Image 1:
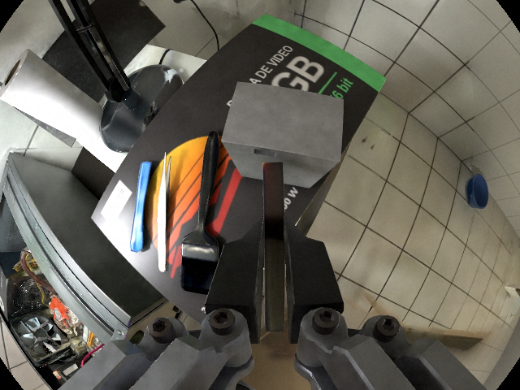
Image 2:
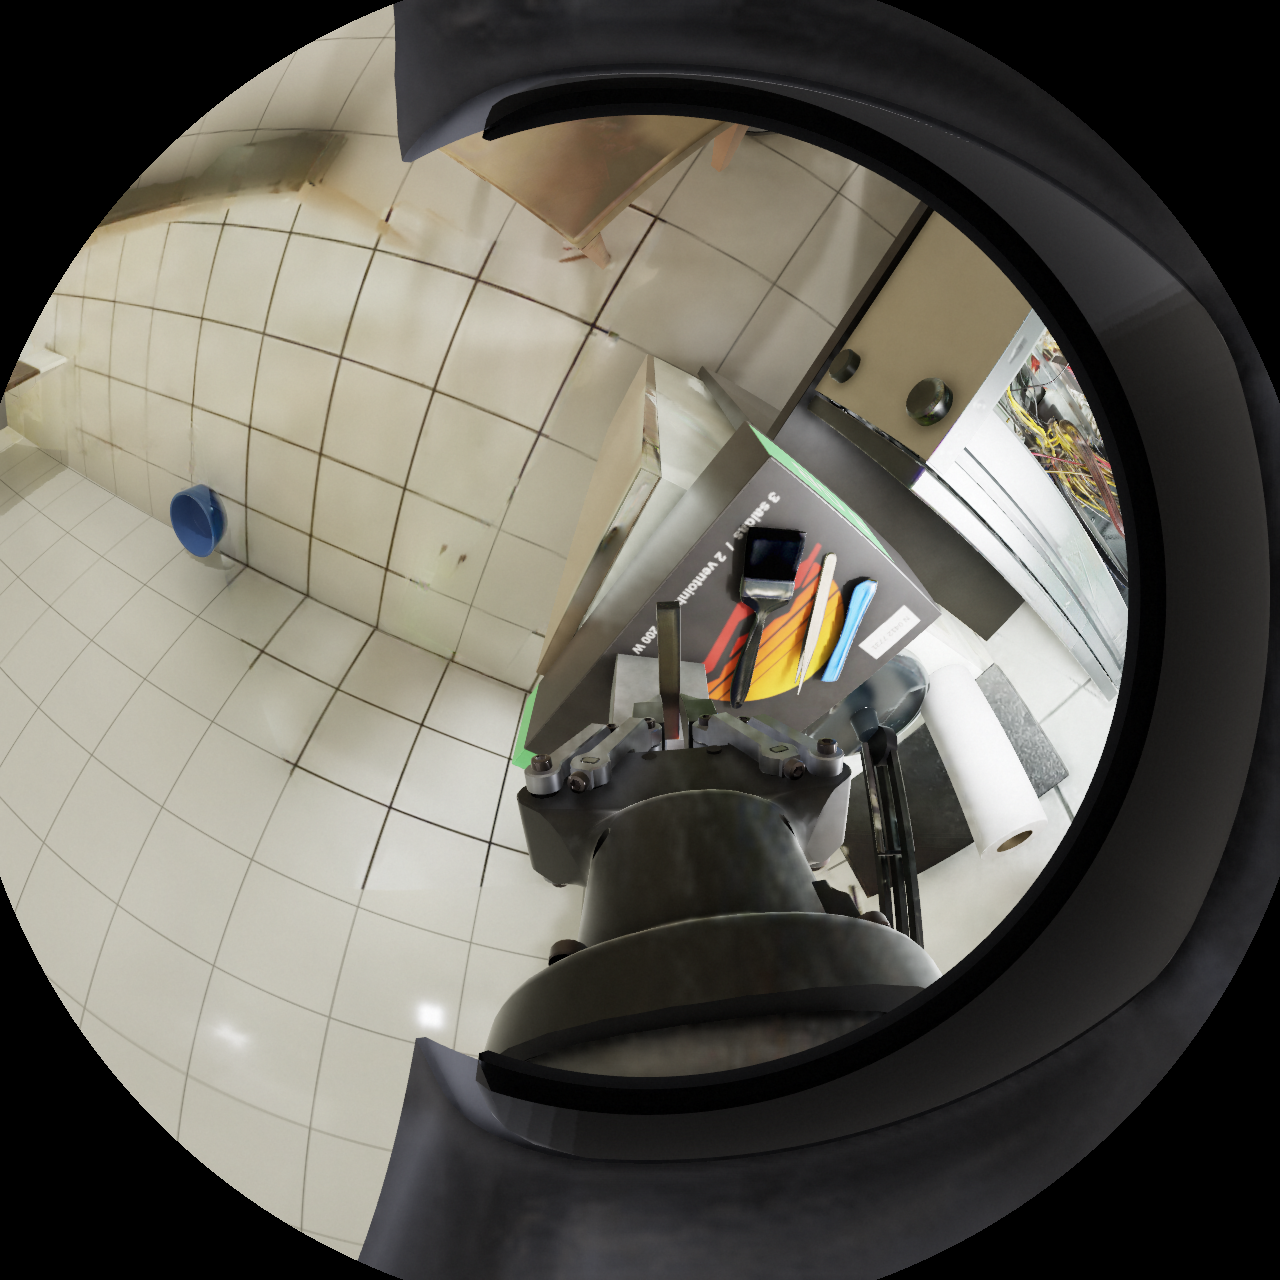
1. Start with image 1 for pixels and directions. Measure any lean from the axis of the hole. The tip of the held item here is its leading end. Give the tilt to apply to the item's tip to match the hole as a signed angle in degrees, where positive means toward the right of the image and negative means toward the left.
+11°

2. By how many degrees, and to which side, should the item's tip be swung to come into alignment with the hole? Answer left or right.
11 degrees, right

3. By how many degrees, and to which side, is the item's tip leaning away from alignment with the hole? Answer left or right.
11 degrees, left

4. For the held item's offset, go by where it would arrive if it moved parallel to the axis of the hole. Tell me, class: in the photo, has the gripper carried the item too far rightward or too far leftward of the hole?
It has carried it too far rightward.

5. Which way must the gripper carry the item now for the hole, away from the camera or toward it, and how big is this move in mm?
Toward the camera, 2.7 mm.

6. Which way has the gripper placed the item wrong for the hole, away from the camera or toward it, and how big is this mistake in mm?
Away from the camera, 2.7 mm.
